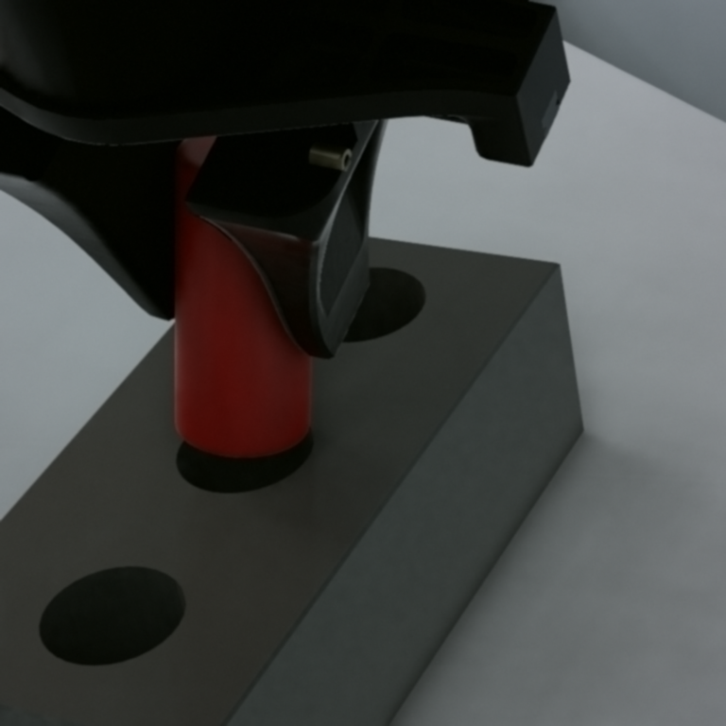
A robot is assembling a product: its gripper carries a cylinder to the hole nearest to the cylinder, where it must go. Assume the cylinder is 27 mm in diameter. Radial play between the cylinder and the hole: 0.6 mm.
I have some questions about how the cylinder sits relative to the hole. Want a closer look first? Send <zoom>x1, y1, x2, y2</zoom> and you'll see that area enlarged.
<zoom>60, 230, 430, 600</zoom>
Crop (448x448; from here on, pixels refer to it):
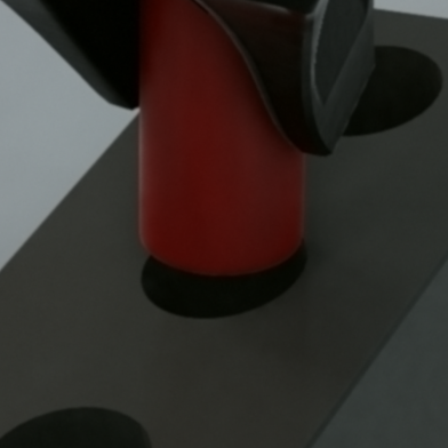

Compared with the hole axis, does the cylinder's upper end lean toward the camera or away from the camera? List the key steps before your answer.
If it were straight, the cylinder would be seen about 55° from end-on
It's seen about 62° from end-on
Its upper end leans 62 - 55 = 7° away from the camera, so its leading end points toward the camera
Final answer: Away

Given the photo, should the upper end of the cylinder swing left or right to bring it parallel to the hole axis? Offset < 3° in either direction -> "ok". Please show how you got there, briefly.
Leading end at (221, 239)
30 mm back along its center line: (223, 75)
If it were straight, that would be at (186, 90)
The difference has a component of 39.7 px right
At about 6.22 px/mm, that's 39.7 / 6.22 = 6.4 mm
Its upper end leans asin(6.4 / 30) = 12° that way, so its leading end points left
Final answer: Left

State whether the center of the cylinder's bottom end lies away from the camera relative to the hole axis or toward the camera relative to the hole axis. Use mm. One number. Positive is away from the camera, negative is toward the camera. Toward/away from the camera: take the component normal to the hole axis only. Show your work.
Leading end at (221, 239), hole at (224, 265)
Gap along the axis ≈ 5.5 mm
Pushed straight in, it lands at (227, 265)
Its miss has a component of 0.6 px toward the camera
Scale that way ≈ 3.53 px/mm
Offset = 0.6 / 3.53 = 0.2 mm
Final answer: -0.2

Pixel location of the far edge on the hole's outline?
(213, 218)

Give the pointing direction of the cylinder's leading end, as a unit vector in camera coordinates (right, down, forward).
[-0.03, 0.89, 0.45]

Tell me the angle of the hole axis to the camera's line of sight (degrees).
54

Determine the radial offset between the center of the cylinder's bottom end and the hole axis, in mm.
0.5
